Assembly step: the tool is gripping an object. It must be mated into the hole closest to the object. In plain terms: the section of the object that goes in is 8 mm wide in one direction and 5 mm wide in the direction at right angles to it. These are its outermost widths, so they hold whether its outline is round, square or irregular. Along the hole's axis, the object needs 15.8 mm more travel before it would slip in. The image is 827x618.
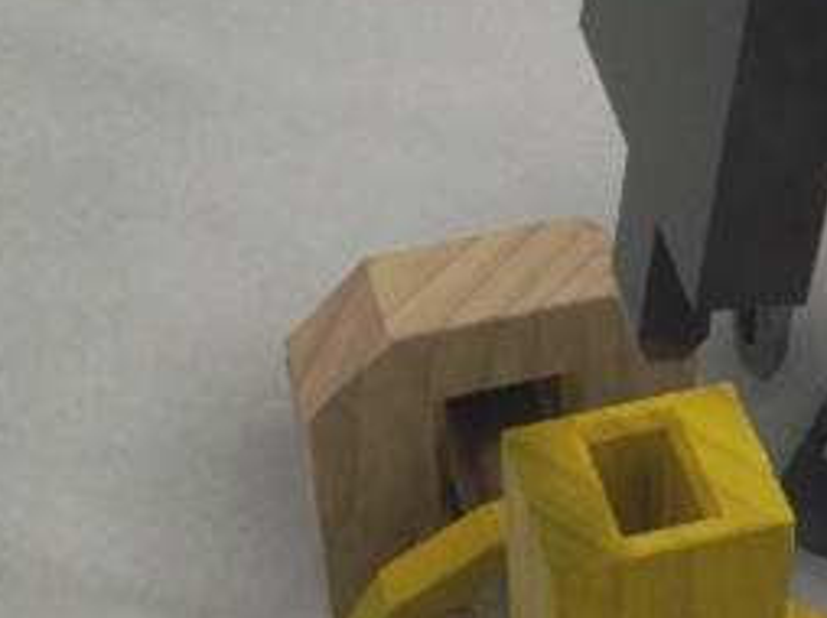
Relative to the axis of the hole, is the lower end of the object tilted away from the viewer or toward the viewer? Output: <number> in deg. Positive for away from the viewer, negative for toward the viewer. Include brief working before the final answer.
Lower end at (654, 333)
20 mm back along its center line: (694, 91)
If it were straight, that would be at (658, 105)
The difference has a component of 15.9 px away from the viewer
At about 10.31 px/mm, that's 15.9 / 10.31 = 1.5 mm
Its back end leans asin(1.5 / 20) = 4° that way, so its lower end points toward the viewer
Final answer: -4

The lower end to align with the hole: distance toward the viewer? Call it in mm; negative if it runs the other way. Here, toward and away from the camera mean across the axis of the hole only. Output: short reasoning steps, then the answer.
Lower end at (654, 333), hole at (644, 472)
Gap along the axis ≈ 15.8 mm
Pushed straight in, it lands at (651, 488)
Its miss has a component of 15.7 px toward the viewer
Scale that way ≈ 10.67 px/mm
Offset = 15.7 / 10.67 = 1.5 mm
Final answer: -1.5

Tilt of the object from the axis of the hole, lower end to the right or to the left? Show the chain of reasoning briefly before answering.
Lower end at (654, 333)
20 mm back along its center line: (694, 91)
If it were straight, that would be at (658, 105)
The difference has a component of 35.5 px to the right
At about 16.32 px/mm, that's 35.5 / 16.32 = 2.2 mm
Its back end leans asin(2.2 / 20) = 6° that way, so its lower end points to the left
Final answer: left
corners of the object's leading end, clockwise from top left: (613, 301), (670, 297), (697, 367), (638, 371)
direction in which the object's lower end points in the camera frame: [-0.07, 0.81, 0.58]
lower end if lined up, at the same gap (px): (647, 317)
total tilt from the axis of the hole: 8°
